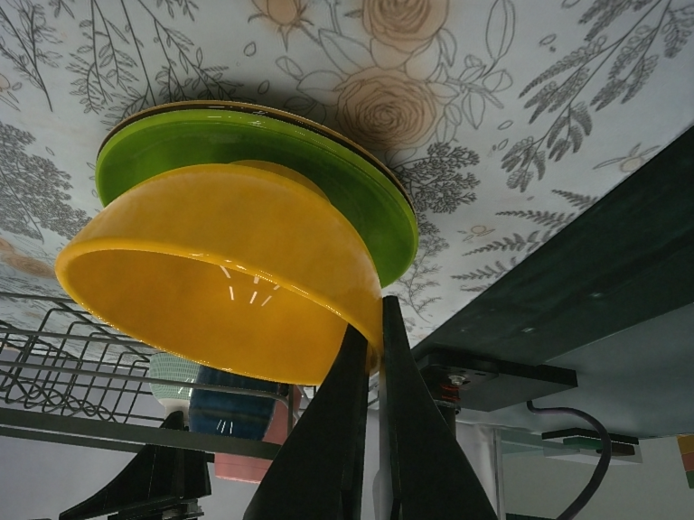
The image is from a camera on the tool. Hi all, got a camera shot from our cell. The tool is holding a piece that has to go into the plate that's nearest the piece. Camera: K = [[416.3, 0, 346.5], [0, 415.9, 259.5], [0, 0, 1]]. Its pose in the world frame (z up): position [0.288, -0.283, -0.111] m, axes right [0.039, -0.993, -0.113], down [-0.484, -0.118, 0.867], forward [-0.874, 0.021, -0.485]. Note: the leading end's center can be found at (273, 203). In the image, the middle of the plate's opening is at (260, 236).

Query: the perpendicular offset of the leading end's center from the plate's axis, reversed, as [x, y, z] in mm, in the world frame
[-31.8, 10.7, 0.0]
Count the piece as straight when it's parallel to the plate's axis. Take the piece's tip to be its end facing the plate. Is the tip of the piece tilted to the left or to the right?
The tip is tilted to the right.
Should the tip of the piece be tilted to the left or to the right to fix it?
The tip should be tilted to the left.
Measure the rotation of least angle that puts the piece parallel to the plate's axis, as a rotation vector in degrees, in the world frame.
[5, -2, 0]
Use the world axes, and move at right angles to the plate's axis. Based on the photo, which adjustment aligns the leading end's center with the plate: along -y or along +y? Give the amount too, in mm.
10.7 mm +y
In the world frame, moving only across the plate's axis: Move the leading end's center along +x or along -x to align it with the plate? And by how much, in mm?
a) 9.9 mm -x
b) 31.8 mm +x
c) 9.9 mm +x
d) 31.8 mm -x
d
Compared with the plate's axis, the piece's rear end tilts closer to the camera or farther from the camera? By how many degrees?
1 deg closer
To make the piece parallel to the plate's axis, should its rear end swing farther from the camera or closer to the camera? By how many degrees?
1 deg farther
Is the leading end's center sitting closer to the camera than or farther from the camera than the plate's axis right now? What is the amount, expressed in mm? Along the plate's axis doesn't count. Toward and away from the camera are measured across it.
33.4 mm closer
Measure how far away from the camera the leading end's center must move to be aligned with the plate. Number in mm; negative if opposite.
33.4
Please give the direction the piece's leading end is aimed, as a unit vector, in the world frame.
[-0.03, -0.08, -1.00]
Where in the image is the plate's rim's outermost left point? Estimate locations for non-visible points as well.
(105, 197)
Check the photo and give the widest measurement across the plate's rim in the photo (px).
311
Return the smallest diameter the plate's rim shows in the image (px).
158
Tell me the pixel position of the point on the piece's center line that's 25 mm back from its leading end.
(256, 253)
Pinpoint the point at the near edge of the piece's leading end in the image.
(284, 164)
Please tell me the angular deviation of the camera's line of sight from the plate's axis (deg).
60
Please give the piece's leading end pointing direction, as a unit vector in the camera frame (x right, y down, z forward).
[0.19, -0.84, 0.51]
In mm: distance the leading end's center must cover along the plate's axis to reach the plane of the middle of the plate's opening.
2.2 mm
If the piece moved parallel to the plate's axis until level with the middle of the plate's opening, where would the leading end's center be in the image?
(275, 199)
